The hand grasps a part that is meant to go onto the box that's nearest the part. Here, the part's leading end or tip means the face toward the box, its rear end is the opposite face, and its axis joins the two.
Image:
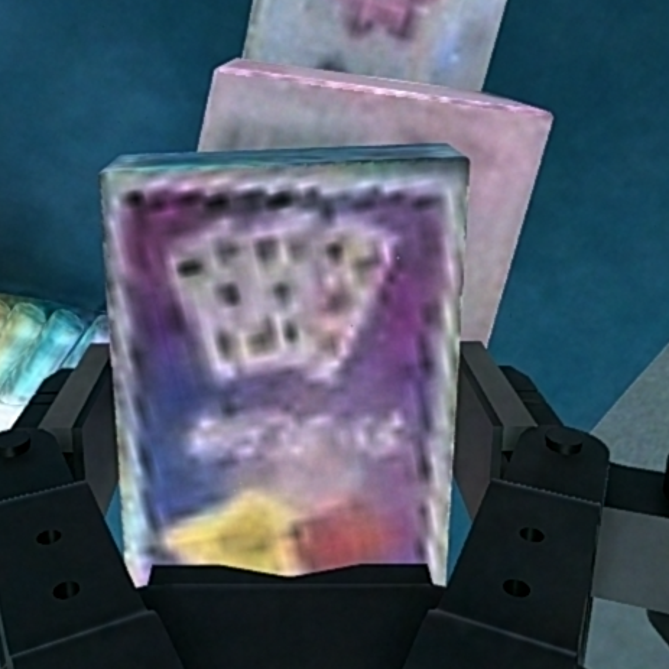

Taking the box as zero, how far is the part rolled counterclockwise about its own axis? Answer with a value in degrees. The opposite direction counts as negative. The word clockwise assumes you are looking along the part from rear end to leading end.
+11

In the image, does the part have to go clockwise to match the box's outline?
Yes.

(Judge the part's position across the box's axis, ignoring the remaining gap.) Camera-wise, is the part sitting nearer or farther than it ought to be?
farther

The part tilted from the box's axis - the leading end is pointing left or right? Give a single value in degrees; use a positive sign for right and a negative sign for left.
-1

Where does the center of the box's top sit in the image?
(322, 326)

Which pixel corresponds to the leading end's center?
(283, 377)

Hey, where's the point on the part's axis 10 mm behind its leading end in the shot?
(284, 399)

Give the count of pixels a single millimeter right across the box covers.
5.0

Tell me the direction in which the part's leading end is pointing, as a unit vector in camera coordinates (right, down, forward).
[0.00, -0.25, 0.97]

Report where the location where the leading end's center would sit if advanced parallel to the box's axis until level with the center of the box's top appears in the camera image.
(284, 371)
